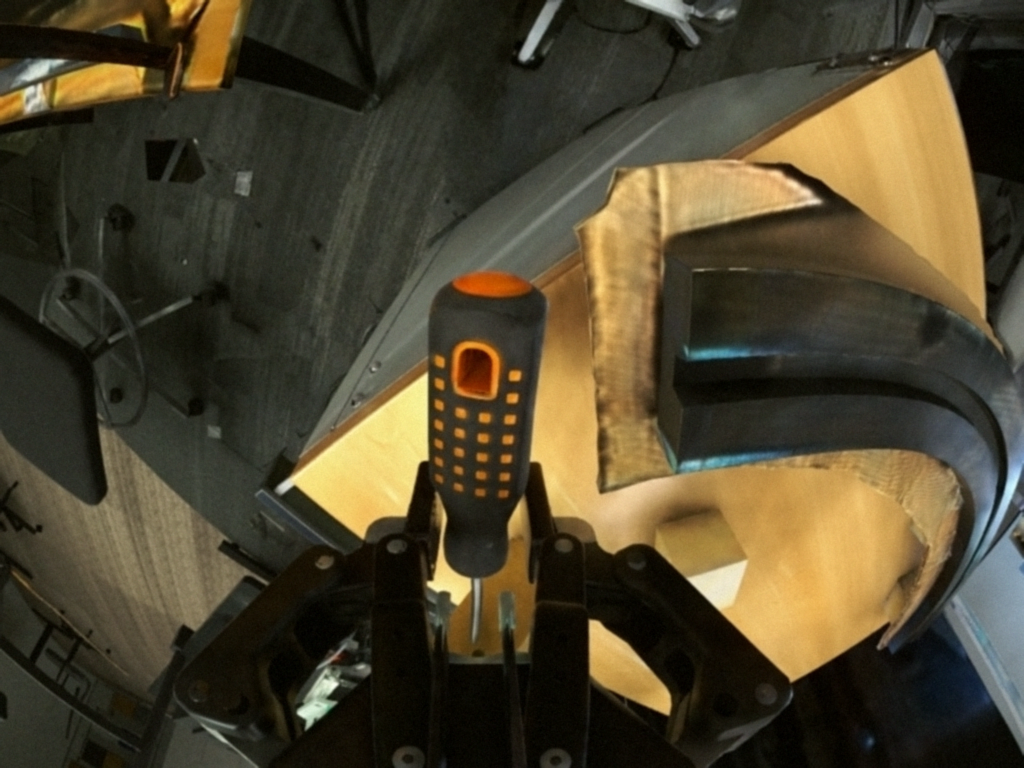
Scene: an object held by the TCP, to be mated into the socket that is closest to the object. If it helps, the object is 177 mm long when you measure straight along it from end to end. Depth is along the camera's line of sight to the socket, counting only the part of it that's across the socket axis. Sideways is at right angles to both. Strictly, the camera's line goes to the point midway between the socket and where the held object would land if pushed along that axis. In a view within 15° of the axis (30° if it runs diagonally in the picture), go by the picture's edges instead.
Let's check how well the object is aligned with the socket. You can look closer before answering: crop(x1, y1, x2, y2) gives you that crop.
crop(410, 580, 510, 680)
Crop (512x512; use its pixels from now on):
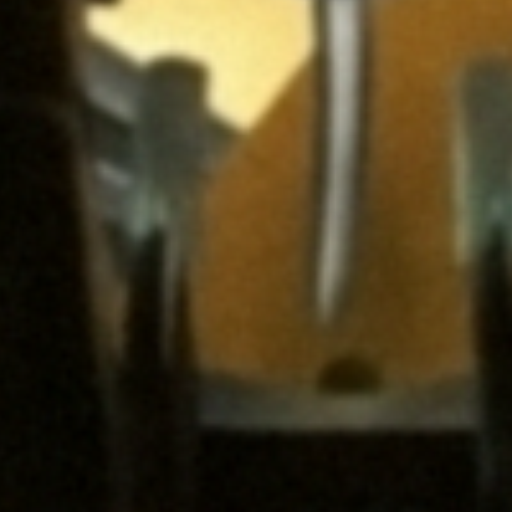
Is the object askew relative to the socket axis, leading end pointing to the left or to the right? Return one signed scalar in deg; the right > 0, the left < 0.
-17
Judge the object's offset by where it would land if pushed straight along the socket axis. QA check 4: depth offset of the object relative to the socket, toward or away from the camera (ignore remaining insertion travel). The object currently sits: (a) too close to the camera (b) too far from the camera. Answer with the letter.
b
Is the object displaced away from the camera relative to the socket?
Yes
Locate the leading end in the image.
(327,325)
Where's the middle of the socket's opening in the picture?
(350,382)
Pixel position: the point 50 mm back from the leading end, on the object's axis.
(337,49)
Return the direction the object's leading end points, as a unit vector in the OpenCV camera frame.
[-0.08, 0.87, 0.48]
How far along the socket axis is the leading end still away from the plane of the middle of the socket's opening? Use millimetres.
2 mm
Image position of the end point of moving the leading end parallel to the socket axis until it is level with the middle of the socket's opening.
(334,334)
